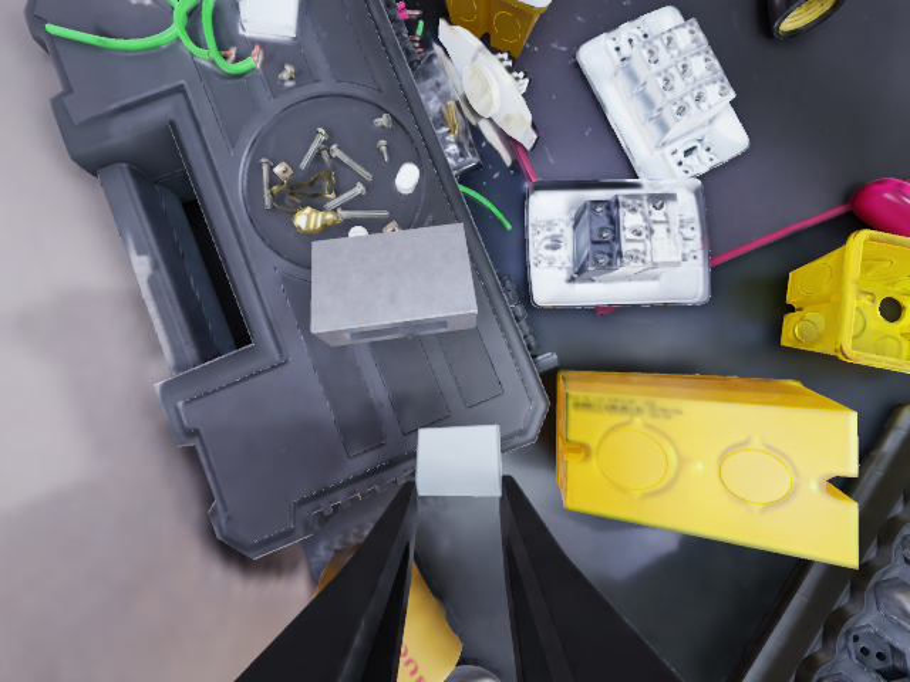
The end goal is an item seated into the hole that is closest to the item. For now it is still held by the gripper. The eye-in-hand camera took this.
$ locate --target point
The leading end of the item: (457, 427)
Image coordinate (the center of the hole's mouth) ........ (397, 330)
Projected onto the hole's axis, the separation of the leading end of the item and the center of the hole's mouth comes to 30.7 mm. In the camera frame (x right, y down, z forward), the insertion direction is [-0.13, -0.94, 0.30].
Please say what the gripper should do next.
Swing the item's rear end 8.3 deg right and 8.2 deg away from the camera, pivoting on its leading end. Roll it 15.8 deg clockwise, as seen from its rear end. Shift the item 16.1 mm left and 15.2 mm toward the camera. Then slide it straight in.

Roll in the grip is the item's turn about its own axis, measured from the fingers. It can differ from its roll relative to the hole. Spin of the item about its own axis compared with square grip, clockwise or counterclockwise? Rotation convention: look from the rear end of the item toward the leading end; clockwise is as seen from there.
counterclockwise

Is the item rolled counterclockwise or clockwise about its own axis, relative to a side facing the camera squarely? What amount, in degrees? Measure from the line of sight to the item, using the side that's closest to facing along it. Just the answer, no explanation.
counterclockwise, 17.4 deg
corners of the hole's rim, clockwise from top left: (342, 333), (446, 320), (447, 327), (350, 340)
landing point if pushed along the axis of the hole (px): (446, 340)
